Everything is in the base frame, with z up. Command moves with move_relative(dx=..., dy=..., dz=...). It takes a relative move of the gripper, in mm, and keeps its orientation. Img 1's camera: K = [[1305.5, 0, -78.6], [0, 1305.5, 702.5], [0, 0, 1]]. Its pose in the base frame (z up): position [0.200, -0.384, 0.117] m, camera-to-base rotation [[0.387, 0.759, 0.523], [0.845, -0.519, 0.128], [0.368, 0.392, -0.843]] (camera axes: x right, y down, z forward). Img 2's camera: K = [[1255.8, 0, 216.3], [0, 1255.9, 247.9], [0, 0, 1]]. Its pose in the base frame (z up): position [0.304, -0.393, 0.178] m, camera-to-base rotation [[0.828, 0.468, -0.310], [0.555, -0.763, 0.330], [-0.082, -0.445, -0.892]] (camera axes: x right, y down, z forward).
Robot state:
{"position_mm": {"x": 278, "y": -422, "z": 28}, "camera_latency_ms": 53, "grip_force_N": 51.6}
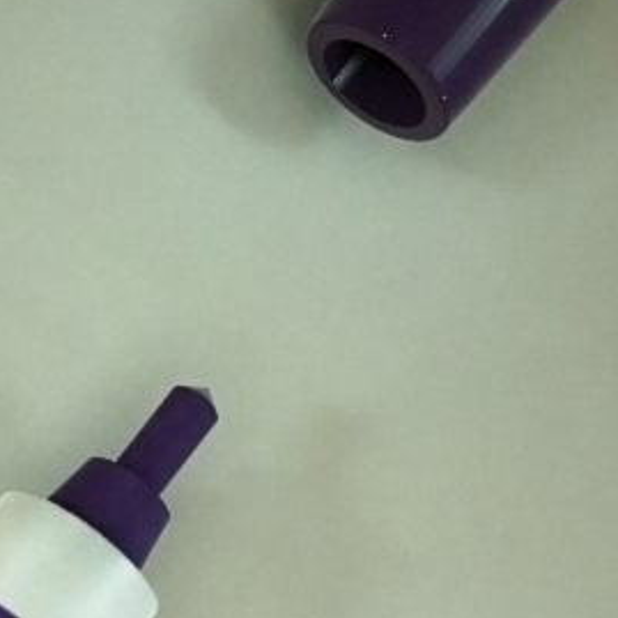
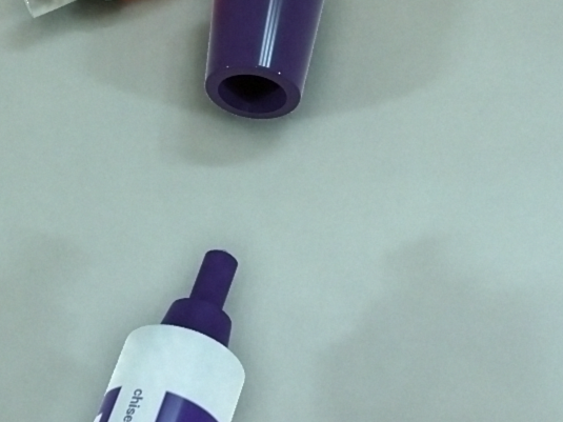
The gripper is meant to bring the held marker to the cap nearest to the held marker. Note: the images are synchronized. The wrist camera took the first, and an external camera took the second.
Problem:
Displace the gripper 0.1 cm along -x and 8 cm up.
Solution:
move_relative(dx=-1, dy=0, dz=80)
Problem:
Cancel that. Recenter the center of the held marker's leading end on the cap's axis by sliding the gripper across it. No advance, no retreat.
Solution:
move_relative(dx=-1, dy=0, dz=-7)
